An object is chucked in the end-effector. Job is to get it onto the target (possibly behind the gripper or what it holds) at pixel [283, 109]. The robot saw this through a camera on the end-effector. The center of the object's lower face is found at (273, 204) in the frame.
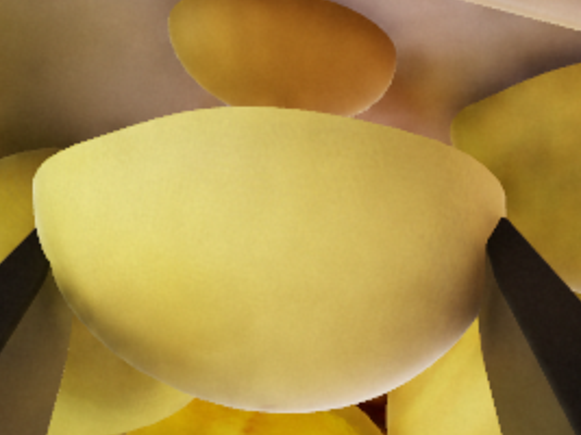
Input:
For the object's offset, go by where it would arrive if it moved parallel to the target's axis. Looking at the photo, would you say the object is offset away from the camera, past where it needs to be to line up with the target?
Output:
No
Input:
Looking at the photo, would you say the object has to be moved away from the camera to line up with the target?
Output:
Yes
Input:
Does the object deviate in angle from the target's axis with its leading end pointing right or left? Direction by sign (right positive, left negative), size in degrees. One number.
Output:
-1
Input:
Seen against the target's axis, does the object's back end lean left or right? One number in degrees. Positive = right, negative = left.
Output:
1
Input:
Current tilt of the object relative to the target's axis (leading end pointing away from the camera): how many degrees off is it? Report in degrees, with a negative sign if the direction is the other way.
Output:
-2
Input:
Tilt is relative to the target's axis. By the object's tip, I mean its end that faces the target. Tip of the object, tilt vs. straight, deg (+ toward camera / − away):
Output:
2°
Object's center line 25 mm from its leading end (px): (278, 376)
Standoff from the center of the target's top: 20.2 mm
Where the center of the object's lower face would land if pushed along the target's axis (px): (272, 84)
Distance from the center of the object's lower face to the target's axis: 8.3 mm
